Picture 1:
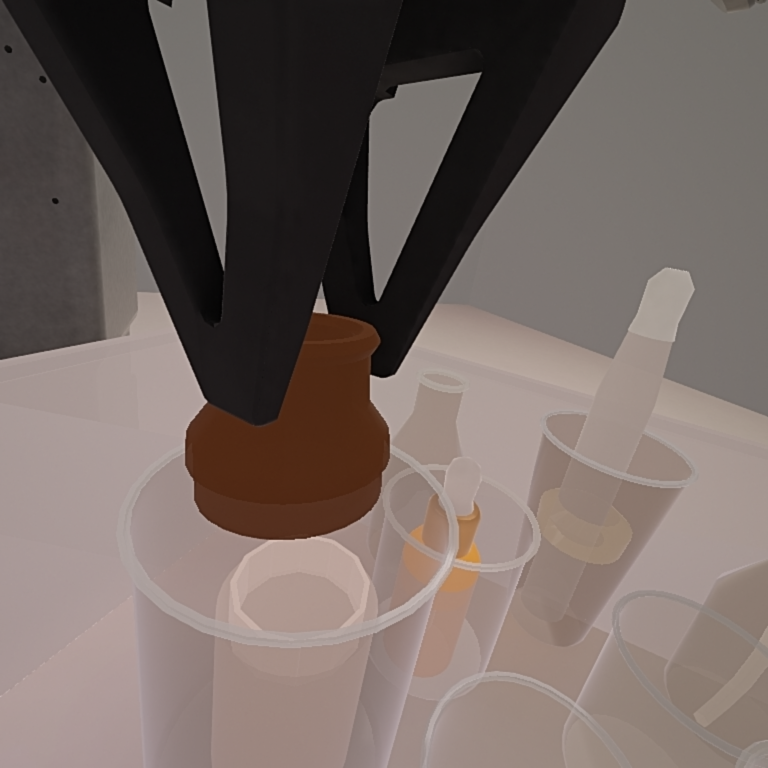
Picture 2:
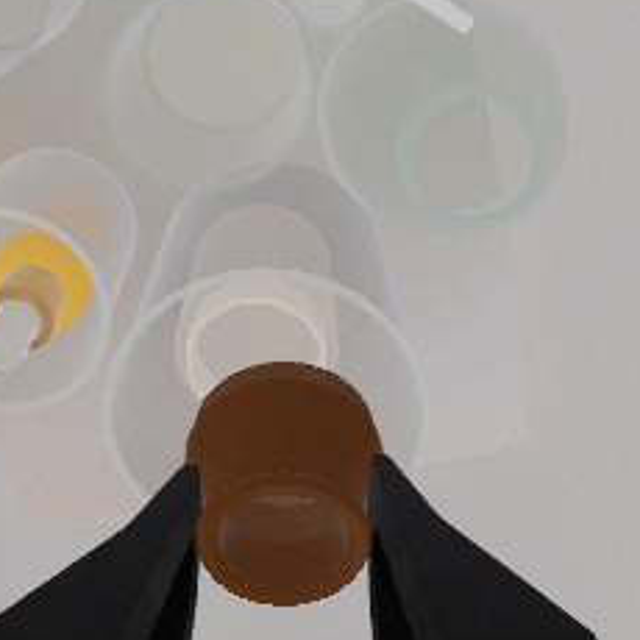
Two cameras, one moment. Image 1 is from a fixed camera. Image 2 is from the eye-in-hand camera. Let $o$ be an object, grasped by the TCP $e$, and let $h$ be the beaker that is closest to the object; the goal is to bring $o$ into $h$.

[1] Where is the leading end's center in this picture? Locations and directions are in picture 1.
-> (291, 481)

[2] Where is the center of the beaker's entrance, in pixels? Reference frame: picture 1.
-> (302, 494)

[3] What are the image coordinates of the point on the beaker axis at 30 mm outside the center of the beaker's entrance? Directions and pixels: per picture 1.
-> (317, 372)

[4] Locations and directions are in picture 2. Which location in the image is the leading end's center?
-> (284, 437)

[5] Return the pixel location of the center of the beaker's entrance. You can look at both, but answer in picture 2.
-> (265, 424)

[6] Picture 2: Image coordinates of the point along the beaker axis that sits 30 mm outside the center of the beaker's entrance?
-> (261, 504)

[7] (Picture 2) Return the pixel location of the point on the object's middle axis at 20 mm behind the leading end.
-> (283, 499)

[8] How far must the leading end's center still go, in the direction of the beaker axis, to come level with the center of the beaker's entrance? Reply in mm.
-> 5.6 mm

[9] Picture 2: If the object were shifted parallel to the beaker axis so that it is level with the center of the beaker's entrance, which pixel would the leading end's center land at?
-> (284, 423)

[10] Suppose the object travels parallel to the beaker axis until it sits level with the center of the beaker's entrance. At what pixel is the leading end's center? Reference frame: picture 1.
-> (289, 502)

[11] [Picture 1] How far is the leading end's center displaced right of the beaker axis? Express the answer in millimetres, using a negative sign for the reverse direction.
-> -2.7

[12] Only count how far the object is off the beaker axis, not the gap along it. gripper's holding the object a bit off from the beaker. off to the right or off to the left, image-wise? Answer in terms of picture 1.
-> to the left

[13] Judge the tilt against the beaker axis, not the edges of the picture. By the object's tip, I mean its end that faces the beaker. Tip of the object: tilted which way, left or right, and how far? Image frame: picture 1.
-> 5° to the right

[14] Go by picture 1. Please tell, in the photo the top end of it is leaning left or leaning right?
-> left

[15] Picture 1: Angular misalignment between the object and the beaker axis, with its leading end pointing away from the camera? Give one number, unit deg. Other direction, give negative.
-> -4

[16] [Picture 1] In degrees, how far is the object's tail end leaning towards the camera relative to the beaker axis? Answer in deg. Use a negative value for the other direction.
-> -4

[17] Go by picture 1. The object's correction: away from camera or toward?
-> Away from the camera.

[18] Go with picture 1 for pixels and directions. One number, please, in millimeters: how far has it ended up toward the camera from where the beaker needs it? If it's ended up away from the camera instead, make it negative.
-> +3.0 mm

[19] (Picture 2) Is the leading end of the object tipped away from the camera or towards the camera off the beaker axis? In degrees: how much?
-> 6° towards

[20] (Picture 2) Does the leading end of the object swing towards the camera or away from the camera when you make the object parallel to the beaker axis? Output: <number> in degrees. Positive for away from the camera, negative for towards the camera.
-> 6
